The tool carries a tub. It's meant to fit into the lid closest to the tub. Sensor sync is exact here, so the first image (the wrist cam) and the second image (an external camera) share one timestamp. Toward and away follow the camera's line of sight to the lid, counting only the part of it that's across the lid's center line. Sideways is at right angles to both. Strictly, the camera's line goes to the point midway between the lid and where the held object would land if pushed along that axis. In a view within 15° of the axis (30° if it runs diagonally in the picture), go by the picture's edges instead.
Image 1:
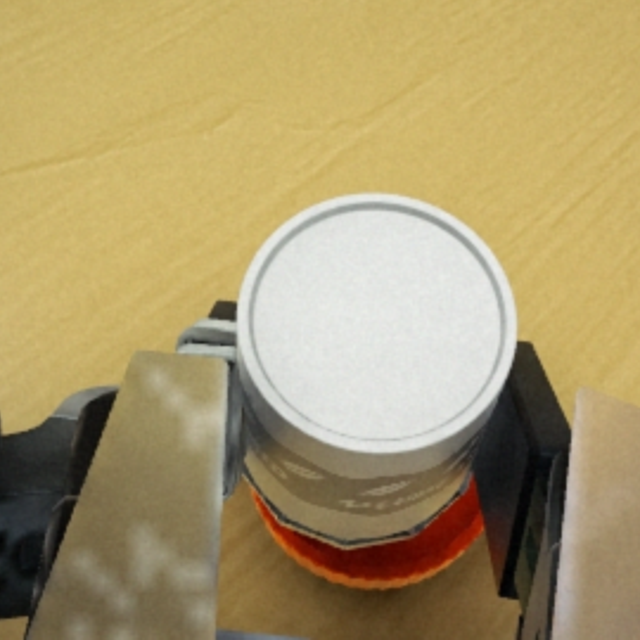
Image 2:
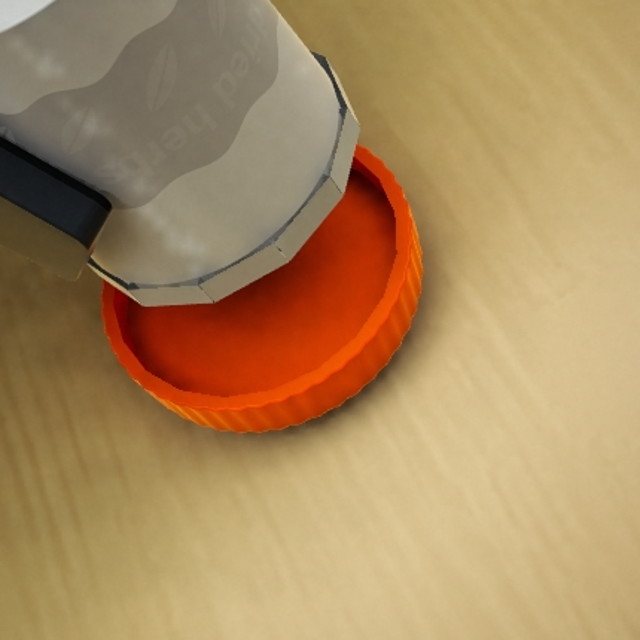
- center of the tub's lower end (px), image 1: (358, 418)
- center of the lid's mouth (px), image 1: (377, 445)
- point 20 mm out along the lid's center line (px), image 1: (387, 401)
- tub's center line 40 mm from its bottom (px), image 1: (373, 338)
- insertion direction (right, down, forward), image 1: [-0.10, 0.57, 0.82]
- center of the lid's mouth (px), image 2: (250, 260)
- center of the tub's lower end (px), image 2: (218, 176)
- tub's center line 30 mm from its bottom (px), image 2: (105, 38)
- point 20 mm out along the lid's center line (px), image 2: (201, 187)
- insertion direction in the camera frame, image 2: [0.32, 0.48, 0.82]
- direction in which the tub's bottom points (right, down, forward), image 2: [0.43, 0.51, 0.74]
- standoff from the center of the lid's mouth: 15.4 mm
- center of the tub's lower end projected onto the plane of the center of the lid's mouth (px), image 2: (254, 232)
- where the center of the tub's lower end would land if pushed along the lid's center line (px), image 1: (353, 451)
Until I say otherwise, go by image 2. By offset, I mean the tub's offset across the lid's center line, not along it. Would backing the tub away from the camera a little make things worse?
Yes
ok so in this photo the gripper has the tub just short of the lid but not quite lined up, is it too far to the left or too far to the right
too far to the right
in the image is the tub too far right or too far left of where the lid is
too far right
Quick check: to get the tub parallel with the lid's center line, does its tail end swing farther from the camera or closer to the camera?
closer
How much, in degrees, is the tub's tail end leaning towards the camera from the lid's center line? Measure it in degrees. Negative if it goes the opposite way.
-6.9
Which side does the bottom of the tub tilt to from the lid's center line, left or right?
right
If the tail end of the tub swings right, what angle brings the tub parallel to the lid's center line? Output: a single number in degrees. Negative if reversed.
4.6
